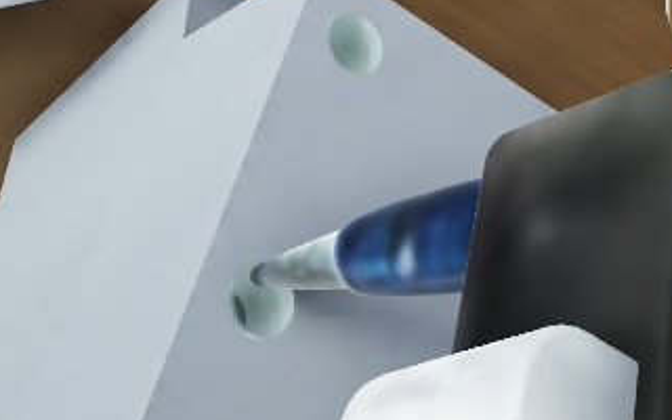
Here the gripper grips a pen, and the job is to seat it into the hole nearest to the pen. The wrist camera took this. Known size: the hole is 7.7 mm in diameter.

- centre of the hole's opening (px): (263, 301)
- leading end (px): (253, 277)
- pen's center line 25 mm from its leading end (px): (416, 248)

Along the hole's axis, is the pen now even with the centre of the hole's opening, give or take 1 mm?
yes
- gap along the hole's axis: 0 mm
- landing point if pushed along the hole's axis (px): (251, 277)

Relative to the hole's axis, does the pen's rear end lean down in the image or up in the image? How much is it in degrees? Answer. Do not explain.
down, 7.2°

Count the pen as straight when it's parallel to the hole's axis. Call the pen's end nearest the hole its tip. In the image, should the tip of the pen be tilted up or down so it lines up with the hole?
down

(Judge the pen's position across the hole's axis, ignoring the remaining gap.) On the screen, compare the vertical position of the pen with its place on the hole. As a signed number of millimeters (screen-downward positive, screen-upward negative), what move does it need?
+3 mm

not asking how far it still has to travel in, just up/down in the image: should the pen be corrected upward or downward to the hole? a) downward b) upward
a

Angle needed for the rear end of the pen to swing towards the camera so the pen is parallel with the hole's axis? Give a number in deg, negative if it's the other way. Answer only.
6.2

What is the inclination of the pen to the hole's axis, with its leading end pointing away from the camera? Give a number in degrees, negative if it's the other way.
-6.2

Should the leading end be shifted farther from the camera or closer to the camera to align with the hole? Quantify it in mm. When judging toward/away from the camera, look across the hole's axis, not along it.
0 mm
